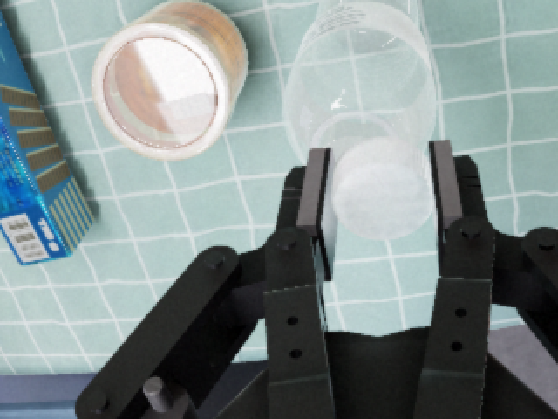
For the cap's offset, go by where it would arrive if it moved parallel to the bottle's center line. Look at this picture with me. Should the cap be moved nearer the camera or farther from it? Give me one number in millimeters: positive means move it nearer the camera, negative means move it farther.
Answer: -2 mm
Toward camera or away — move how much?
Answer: 2 mm away from the camera.
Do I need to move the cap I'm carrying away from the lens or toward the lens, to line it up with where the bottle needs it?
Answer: I need to move it away from the lens.
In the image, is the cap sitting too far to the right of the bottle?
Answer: Yes
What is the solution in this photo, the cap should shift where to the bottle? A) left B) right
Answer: A
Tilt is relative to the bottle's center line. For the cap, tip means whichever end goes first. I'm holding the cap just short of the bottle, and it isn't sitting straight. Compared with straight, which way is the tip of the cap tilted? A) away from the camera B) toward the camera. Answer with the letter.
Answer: B
